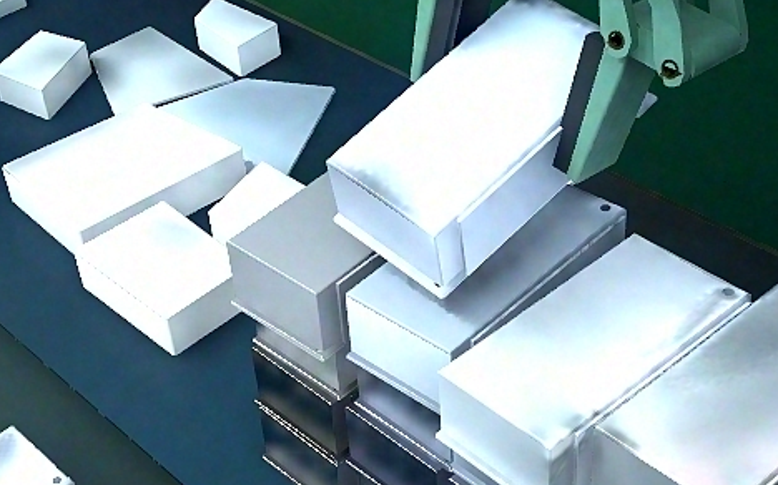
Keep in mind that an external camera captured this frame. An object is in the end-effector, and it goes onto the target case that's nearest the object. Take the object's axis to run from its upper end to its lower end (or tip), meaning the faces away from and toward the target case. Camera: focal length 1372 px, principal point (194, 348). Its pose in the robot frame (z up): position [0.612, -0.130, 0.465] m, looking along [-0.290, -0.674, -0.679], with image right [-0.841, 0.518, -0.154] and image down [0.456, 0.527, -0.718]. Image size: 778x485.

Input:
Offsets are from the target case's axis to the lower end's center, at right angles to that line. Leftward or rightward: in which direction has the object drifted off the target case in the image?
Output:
Rightward

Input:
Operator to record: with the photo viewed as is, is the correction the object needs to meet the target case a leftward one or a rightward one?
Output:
Leftward

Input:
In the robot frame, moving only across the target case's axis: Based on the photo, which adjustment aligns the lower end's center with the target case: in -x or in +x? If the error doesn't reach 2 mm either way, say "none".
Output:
+x

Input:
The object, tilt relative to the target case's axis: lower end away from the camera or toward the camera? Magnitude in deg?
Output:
Away, 14.7°

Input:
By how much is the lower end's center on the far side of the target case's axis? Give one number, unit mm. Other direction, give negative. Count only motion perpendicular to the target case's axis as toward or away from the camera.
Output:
7.1

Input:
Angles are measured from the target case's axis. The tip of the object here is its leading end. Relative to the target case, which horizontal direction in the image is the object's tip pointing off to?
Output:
Right

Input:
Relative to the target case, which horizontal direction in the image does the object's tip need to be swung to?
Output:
Left

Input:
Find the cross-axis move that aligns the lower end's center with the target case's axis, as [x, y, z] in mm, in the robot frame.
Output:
[5.8, 4.3, 0.0]

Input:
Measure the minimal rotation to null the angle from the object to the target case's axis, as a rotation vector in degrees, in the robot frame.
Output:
[9, -12, 0]

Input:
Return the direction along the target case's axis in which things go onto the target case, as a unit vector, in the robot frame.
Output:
[0.00, 0.00, -1.00]

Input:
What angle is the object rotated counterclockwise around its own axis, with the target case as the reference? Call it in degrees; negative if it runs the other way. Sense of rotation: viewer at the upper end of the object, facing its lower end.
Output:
-3.4

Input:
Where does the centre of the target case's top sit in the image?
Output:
(490, 250)

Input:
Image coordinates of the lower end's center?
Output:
(494, 159)

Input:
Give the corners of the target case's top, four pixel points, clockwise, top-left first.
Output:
(343, 291), (518, 159), (634, 210), (458, 356)

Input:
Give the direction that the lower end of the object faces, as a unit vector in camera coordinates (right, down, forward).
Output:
[0.24, 0.52, 0.82]

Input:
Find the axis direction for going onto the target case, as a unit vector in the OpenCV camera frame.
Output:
[0.15, 0.72, 0.68]

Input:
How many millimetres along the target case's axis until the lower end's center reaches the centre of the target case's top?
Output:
36.4 mm

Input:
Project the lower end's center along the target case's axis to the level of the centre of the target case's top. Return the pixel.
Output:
(495, 238)

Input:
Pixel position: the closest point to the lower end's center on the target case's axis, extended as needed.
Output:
(489, 172)

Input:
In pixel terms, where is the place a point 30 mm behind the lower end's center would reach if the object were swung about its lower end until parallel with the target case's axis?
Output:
(493, 88)
